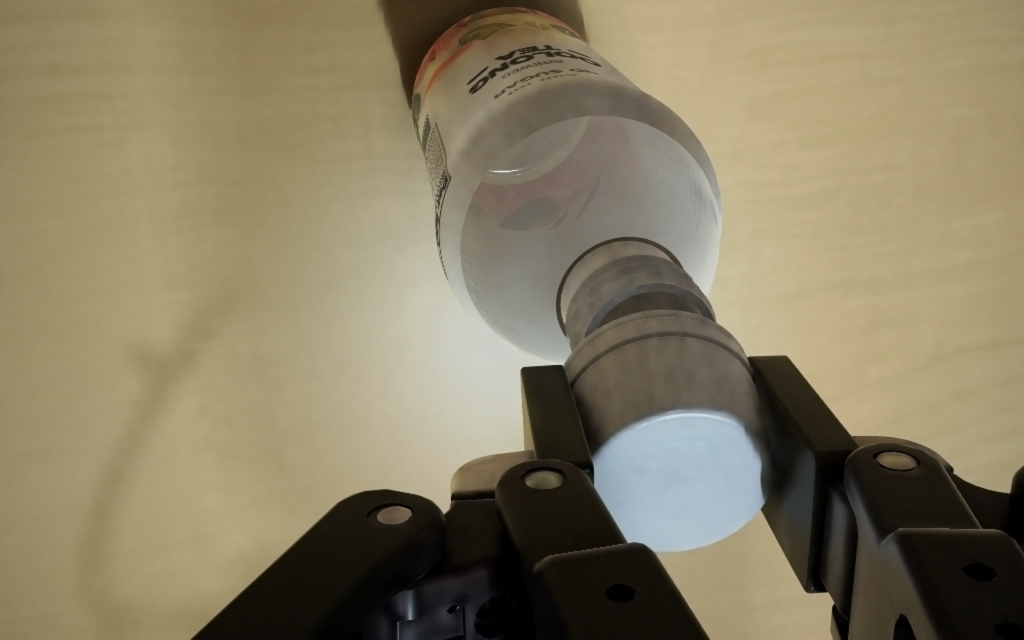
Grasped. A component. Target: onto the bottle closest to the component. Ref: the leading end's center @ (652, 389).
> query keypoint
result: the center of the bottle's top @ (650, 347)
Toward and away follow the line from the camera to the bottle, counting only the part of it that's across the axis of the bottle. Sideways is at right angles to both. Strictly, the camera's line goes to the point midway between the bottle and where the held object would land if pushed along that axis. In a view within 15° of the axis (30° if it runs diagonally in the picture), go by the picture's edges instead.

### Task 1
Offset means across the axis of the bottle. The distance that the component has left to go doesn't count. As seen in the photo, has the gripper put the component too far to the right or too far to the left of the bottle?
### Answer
It has put it too far to the left.
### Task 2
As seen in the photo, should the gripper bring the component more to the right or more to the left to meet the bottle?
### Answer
It should bring it more to the right.
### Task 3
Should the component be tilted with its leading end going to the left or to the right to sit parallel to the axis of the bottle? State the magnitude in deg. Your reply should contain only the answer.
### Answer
8 deg left
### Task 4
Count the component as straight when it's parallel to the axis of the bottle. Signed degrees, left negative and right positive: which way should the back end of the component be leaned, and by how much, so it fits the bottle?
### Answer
+8°
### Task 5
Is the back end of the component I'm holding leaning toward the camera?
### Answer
No.
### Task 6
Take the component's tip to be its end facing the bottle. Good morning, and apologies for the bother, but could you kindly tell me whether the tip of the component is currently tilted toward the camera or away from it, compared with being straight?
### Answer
Toward
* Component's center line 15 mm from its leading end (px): (669, 449)
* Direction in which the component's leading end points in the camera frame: [-0.05, -0.56, 0.83]
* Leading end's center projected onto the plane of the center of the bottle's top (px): (632, 352)
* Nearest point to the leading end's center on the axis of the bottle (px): (671, 383)
